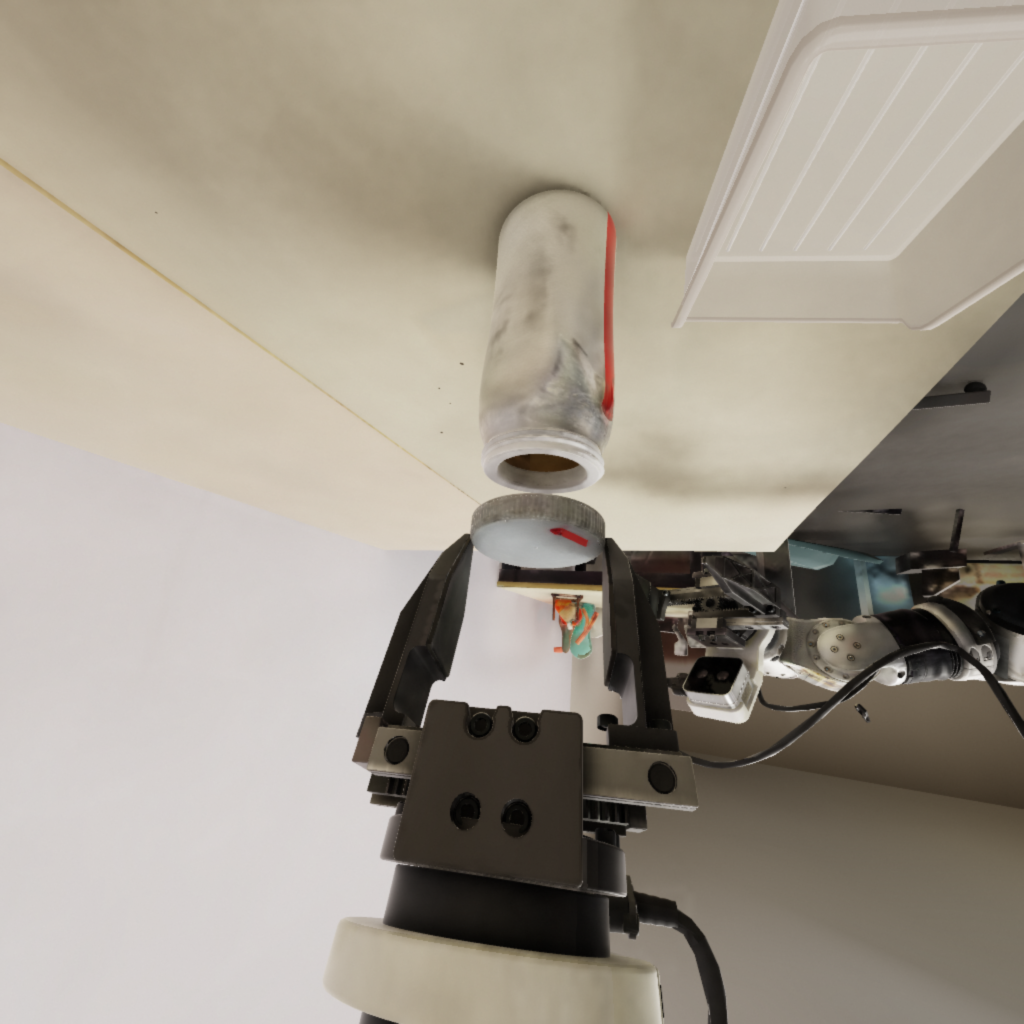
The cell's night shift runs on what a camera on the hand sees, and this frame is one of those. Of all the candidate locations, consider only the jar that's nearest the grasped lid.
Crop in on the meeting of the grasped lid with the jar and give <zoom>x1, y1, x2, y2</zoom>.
<zoom>440, 370, 680, 610</zoom>
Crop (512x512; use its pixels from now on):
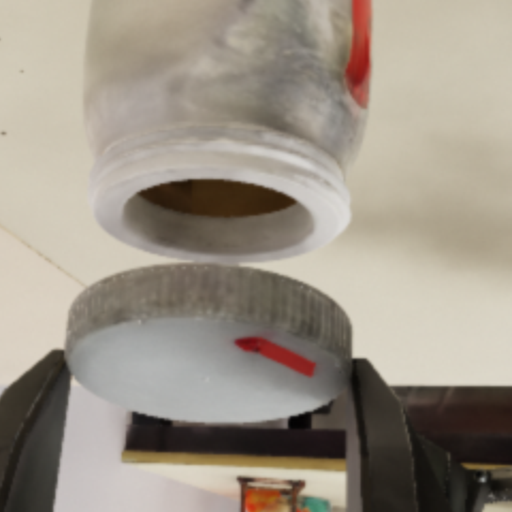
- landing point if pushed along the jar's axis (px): [214, 246]
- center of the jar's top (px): [215, 223]
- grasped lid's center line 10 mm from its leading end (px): [205, 382]
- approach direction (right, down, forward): [0.08, -0.96, 0.28]
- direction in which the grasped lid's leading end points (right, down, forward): [0.08, -0.89, 0.45]
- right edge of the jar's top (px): [344, 231]
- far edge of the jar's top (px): [212, 265]
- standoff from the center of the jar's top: 16 mm

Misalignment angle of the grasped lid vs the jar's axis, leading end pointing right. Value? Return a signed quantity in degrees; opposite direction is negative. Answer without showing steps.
0

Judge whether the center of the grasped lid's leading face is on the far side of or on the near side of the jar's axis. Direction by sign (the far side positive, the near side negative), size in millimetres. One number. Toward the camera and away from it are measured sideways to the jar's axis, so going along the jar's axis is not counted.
11

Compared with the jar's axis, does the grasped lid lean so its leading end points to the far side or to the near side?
far side

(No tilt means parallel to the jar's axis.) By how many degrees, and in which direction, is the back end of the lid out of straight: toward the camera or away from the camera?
10°, toward the camera
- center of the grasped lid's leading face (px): [208, 330]
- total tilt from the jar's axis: 10°
